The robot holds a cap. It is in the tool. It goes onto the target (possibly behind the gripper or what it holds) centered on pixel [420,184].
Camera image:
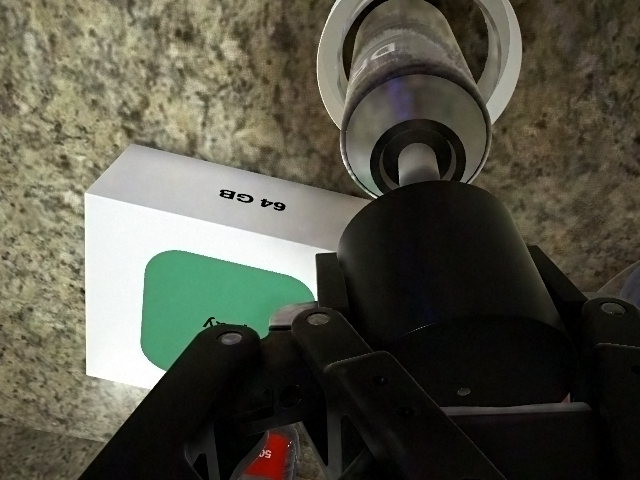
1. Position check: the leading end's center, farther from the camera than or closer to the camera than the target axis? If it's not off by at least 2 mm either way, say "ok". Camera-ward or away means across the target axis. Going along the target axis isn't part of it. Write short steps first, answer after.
Leading end at (425, 253), target at (420, 184)
Gap along the axis ≈ 14.4 mm
Pushed straight on, it lands at (422, 227)
Its miss has a component of 43.1 px farther from the camera
Scale that way ≈ 2.9 px/mm
Offset = 43.1 / 2.9 = 14.9 mm
Final answer: farther

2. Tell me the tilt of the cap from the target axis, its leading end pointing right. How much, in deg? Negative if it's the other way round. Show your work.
Leading end at (425, 253)
30 mm back along its center line: (448, 334)
If it were straight, that would be at (433, 321)
The difference has a component of 13.1 px right
At about 4.15 px/mm, that's 13.1 / 4.15 = 3.2 mm
Its back end leans asin(3.2 / 30) = 6° that way, so its leading end points left
Final answer: -6

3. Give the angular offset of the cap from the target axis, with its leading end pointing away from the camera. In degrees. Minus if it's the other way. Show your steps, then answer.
Leading end at (425, 253)
30 mm back along its center line: (448, 334)
If it were straight, that would be at (433, 321)
The difference has a component of 16.4 px farther from the camera
At about 3.11 px/mm, that's 16.4 / 3.11 = 5.3 mm
Its back end leans asin(5.3 / 30) = 10° that way, so its leading end points closer to the camera
Final answer: -10
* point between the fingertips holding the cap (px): (421, 273)
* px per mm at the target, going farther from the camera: 3.0
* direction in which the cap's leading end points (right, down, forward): [-0.05, -0.66, 0.75]
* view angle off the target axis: 27°
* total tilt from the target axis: 12°
